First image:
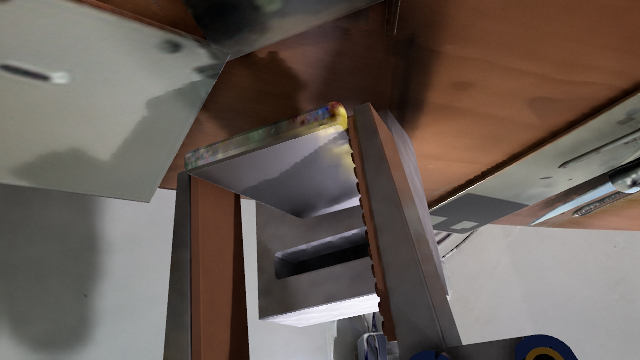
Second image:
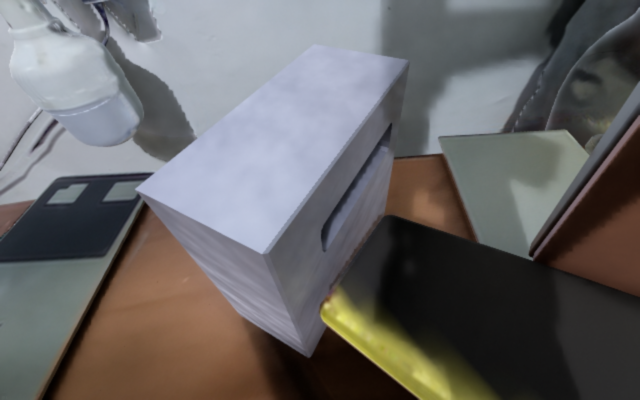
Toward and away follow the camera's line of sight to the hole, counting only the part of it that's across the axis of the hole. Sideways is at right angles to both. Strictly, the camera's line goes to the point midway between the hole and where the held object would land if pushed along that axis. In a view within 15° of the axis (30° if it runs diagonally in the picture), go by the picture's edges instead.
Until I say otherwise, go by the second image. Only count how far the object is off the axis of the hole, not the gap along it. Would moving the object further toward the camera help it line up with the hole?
Yes
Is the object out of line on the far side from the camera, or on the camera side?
On the far side from the camera, 5.1 mm.
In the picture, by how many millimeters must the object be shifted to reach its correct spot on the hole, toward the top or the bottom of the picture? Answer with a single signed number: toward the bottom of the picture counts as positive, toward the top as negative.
-21.8 mm
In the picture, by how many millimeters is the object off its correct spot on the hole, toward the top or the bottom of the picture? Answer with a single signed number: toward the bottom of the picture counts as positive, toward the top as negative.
+21.8 mm
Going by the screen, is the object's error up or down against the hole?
The error is down on the screen.
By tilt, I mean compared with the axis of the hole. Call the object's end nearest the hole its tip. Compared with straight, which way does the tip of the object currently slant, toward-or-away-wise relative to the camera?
Away from the camera
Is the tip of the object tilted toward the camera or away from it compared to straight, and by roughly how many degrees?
Away from the camera, 9°
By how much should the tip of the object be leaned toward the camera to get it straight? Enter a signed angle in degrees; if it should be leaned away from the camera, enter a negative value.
9°
